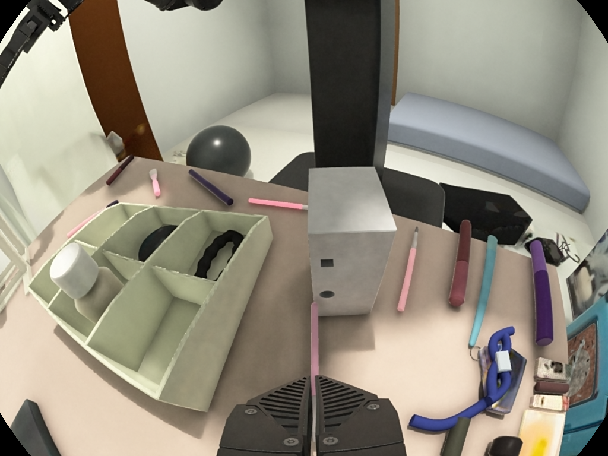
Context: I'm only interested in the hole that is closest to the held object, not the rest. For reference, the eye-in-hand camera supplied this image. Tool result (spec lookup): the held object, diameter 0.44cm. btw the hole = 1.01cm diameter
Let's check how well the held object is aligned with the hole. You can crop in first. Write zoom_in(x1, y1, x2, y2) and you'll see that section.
zoom_in(260, 280, 360, 380)
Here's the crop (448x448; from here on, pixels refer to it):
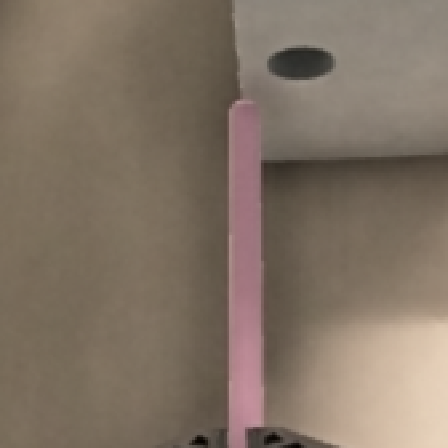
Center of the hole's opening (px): (301, 63)
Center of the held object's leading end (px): (245, 104)
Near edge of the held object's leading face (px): (244, 97)
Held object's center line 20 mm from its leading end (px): (245, 227)
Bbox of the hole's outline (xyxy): [266, 46, 335, 80]
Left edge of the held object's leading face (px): (230, 104)
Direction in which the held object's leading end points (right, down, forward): [0.02, -0.72, 0.70]
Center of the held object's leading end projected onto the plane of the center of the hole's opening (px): (245, 90)
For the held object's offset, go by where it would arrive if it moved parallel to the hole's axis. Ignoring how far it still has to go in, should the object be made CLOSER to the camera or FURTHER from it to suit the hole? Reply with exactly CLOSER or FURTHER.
CLOSER
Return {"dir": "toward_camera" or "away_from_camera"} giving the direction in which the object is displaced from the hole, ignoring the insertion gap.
{"dir": "away_from_camera"}
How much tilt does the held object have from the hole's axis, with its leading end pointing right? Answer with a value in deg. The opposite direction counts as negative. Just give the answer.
0
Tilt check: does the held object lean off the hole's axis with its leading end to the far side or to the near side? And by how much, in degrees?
1° to the near side
